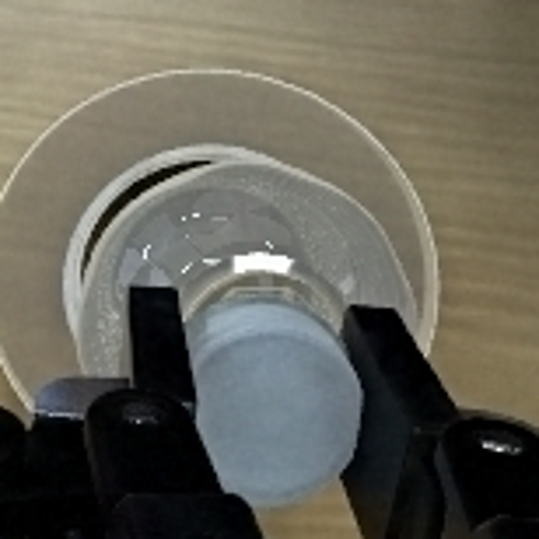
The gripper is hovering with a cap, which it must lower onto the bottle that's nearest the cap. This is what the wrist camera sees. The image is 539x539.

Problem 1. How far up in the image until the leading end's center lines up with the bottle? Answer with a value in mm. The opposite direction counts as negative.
4

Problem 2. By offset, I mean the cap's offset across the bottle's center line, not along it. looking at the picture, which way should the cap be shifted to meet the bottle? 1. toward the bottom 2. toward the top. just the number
2
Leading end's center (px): (252, 391)

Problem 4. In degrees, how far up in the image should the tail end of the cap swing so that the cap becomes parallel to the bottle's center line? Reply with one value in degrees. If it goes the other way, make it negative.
10
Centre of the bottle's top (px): (265, 359)
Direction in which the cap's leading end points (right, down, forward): [0.03, -0.26, 0.97]
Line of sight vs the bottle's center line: 9°

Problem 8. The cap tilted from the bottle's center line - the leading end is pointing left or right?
Left

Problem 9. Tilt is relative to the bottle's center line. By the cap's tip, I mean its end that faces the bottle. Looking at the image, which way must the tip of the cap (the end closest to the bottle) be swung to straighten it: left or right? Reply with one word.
right
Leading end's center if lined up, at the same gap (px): (268, 363)
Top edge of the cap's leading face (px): (257, 293)
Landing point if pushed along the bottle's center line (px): (249, 385)
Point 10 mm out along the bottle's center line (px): (272, 367)
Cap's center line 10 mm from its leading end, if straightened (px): (258, 402)
